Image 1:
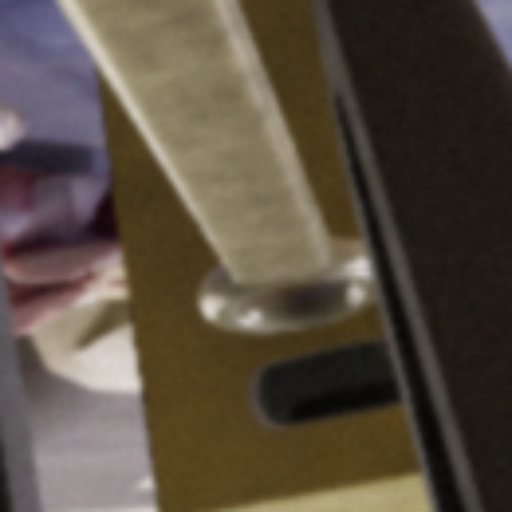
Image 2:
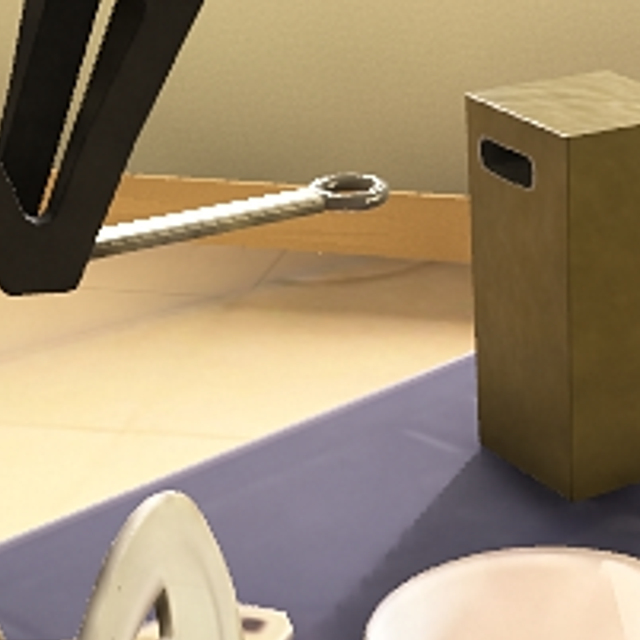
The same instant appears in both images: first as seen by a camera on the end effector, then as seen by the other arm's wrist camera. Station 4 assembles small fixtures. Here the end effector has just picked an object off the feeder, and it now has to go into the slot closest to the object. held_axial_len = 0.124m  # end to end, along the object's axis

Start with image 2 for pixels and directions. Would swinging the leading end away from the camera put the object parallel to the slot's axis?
Yes

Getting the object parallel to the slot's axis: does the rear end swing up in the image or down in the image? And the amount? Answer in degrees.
Up, 1 deg
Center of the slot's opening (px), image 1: [351, 378]
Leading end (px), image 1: [308, 312]
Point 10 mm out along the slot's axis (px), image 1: [338, 359]
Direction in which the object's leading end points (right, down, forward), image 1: [0.18, 0.34, 0.92]
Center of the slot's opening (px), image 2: [506, 163]
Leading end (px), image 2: [385, 185]
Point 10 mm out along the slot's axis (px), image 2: [470, 170]
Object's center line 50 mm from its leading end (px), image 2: [174, 227]
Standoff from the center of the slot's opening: 3.23 cm
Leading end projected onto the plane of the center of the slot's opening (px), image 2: [506, 163]
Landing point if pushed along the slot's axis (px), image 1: [351, 379]

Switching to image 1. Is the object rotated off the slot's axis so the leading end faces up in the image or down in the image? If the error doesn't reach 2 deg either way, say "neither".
neither

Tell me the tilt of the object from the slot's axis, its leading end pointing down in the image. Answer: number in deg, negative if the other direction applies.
+2

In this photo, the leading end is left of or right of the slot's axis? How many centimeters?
Right, 0.01 cm
